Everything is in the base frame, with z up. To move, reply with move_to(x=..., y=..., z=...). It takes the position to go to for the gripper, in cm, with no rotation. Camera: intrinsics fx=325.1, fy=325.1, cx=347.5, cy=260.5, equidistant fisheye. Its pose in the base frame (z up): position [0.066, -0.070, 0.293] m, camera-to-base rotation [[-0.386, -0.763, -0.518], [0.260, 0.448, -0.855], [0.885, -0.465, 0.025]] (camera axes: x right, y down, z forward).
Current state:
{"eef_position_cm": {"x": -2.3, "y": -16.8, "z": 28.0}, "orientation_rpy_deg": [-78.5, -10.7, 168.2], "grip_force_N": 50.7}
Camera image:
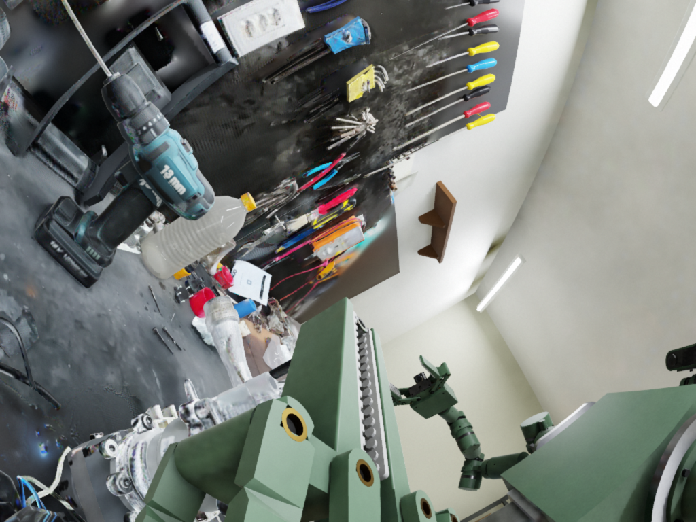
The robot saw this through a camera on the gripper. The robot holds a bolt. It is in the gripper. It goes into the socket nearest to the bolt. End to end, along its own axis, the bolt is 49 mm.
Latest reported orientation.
[-78.5, -10.7, 168.2]
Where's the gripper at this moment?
{"x": -2.3, "y": -16.8, "z": 28.0}
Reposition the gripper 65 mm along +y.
move_to(x=-2.3, y=-10.3, z=28.0)
